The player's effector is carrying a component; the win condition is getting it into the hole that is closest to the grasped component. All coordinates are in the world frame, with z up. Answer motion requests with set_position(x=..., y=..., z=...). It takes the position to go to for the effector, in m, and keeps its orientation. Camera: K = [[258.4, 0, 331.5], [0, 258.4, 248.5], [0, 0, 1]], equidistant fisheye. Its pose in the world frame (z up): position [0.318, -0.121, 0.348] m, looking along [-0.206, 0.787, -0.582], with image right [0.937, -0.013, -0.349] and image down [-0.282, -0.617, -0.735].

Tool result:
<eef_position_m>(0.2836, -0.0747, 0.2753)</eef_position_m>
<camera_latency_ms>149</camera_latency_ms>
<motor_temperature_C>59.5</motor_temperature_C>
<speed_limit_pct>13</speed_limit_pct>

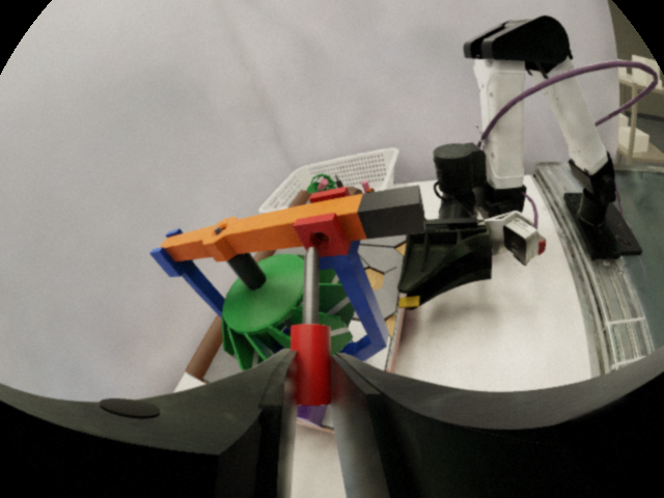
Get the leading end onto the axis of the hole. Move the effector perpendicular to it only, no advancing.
set_position(x=0.2869, y=-0.0757, z=0.2769)

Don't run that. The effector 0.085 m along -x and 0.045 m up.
set_position(x=0.1986, y=-0.0747, z=0.3203)
